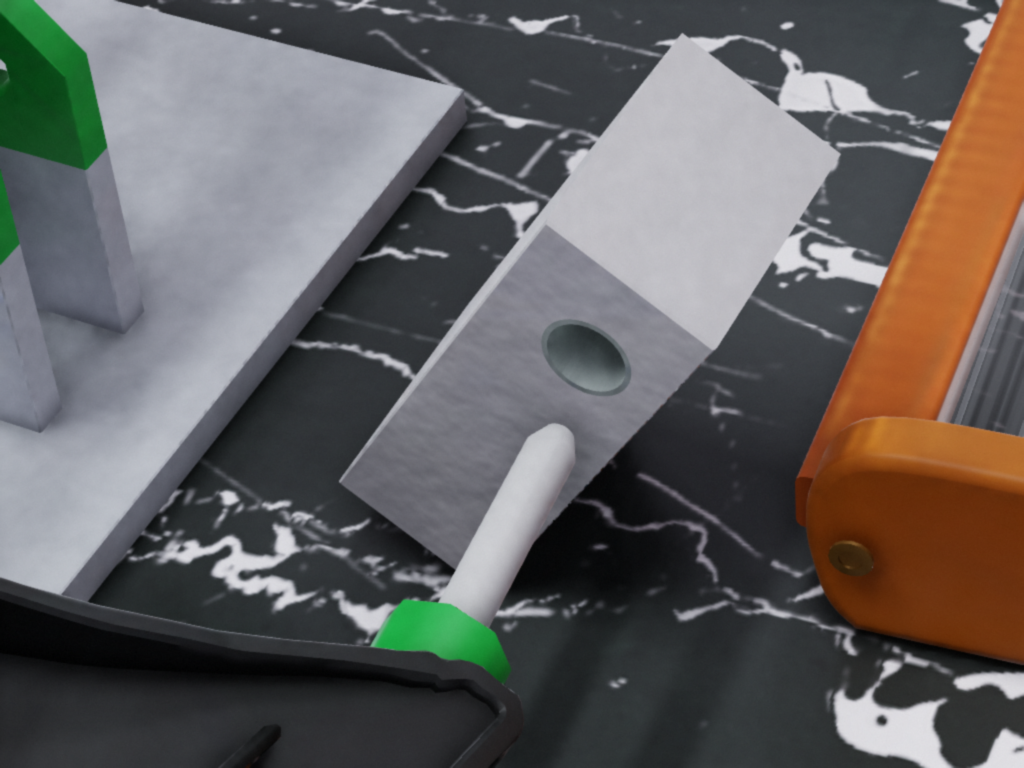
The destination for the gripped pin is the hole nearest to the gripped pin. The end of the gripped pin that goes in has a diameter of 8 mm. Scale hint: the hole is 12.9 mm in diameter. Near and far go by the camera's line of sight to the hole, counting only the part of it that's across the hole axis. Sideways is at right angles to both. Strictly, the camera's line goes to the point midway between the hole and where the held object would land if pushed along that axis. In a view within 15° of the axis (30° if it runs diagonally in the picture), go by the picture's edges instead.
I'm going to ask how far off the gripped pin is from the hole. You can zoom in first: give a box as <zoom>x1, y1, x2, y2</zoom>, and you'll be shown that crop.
<zoom>380, 290, 730, 640</zoom>
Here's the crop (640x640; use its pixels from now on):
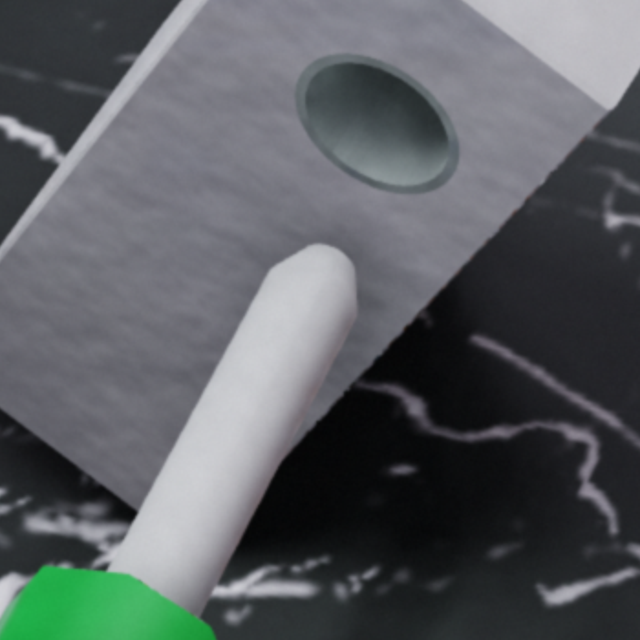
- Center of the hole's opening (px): (376, 124)
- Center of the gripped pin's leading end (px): (329, 262)
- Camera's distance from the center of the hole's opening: 44.0 cm
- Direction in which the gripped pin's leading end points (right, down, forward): [0.38, -0.68, 0.62]
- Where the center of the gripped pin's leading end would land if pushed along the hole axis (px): (364, 210)
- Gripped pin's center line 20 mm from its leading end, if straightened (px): (218, 427)
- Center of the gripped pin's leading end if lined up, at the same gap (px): (341, 176)
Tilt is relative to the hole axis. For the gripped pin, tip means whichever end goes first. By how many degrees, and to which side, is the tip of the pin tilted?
5° to the left
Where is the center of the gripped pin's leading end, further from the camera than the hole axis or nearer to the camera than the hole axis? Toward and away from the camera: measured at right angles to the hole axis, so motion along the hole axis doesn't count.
Further
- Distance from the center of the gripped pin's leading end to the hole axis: 1.06 cm
